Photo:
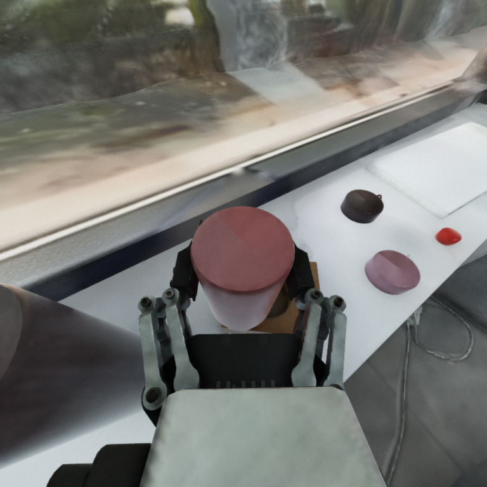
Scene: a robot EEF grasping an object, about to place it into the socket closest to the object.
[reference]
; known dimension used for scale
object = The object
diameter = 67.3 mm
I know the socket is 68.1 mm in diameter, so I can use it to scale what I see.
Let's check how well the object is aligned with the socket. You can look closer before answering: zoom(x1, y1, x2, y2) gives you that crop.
zoom(120, 170, 340, 390)
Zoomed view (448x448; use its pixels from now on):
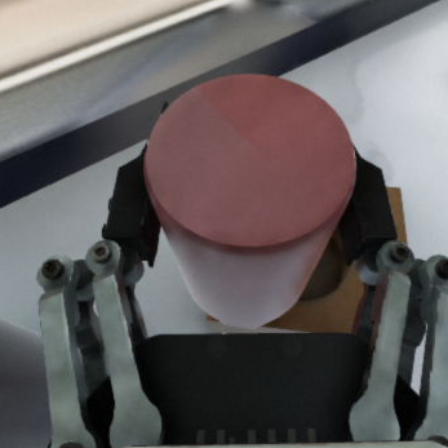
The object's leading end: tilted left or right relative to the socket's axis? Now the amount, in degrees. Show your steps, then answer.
Leading end at [245, 274]
50 mm back along its center line: [246, 243]
If it were straight, that would be at [245, 243]
The difference has a component of 1.3 px right
At about 2.06 px/mm, that's 1.3 / 2.06 = 0.6 mm
Its top leans asin(0.6 / 50) = 1° that way, so its leading end points left
Answer: 1 degree left
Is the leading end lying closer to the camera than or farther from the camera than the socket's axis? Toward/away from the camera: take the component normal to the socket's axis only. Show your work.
Leading end at [245, 274], socket at [299, 246]
Gap along the axis ≈ 13.6 mm
Pushed straight in, it lands at [245, 280]
Its miss has a component of 44.1 px closer to the camera
Scale that way ≈ 1.55 px/mm
Offset = 44.1 / 1.55 = 28.5 mm
Answer: Closer
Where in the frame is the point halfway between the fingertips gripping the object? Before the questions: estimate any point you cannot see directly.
[248, 106]
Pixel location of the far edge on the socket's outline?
[306, 200]
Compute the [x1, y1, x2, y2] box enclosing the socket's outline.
[248, 200, 352, 300]
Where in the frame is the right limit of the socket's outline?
[352, 257]
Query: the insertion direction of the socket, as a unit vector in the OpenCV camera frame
[-0.01, 0.56, 0.83]
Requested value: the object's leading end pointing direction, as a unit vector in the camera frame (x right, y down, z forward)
[-0.02, 0.57, 0.82]
